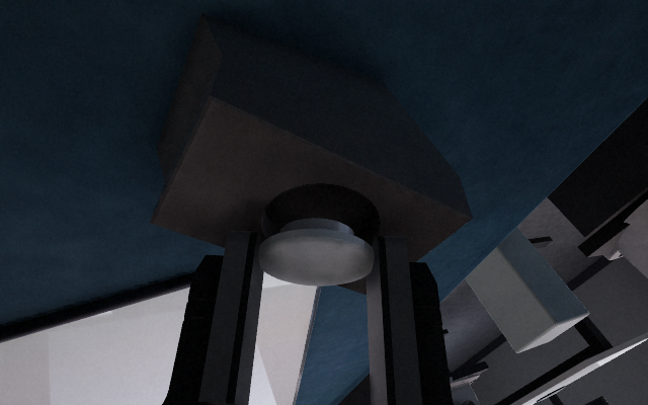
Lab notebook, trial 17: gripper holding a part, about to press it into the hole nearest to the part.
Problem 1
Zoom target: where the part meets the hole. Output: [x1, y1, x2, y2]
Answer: [240, 120, 450, 330]
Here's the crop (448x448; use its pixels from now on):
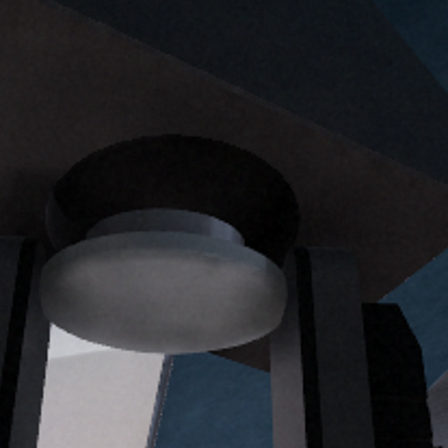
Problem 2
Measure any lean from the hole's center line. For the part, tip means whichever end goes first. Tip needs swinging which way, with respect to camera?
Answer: Away from the camera.
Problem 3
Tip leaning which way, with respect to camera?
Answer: Toward the camera.
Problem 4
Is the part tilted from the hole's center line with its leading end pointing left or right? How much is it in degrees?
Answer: 1.4 deg right
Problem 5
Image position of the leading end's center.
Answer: [164, 246]
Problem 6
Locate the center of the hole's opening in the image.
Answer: [172, 226]
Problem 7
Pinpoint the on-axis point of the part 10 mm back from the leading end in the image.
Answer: [162, 325]
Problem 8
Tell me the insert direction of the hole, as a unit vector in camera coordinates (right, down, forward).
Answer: [0.00, -0.73, 0.69]
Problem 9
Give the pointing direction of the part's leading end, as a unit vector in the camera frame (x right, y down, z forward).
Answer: [0.03, -0.86, 0.50]
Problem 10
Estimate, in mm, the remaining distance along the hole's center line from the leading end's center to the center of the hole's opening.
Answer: 2.9 mm
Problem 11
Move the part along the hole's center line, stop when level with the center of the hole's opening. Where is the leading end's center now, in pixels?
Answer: [165, 227]
